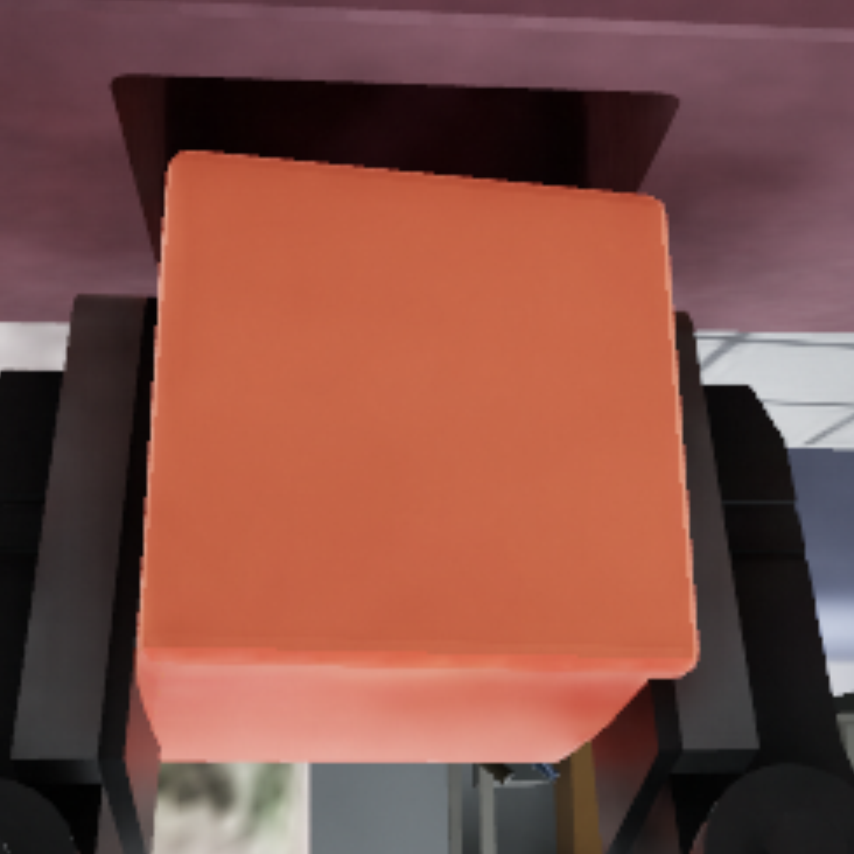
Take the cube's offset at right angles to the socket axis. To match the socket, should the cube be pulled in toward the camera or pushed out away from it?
Pulled in

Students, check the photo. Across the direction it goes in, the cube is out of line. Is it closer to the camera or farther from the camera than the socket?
Farther

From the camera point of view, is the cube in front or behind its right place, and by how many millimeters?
Behind, 1.9 mm

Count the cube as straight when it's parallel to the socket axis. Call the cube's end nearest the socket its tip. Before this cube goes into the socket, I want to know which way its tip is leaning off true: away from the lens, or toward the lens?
Away from the lens

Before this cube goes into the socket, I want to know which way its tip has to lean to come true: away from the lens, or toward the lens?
Toward the lens

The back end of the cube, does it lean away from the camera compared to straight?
No

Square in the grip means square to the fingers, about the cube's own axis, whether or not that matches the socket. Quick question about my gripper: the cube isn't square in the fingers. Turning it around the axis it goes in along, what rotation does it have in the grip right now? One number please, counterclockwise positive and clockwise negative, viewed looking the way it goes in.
-6.3°

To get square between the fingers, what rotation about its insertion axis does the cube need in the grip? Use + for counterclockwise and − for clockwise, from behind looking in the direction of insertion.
6.3°

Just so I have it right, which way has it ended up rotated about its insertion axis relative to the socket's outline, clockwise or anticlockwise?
Clockwise

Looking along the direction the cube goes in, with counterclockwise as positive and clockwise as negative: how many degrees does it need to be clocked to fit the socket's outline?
6.8°

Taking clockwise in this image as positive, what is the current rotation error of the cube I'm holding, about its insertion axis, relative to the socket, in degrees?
+6.8°
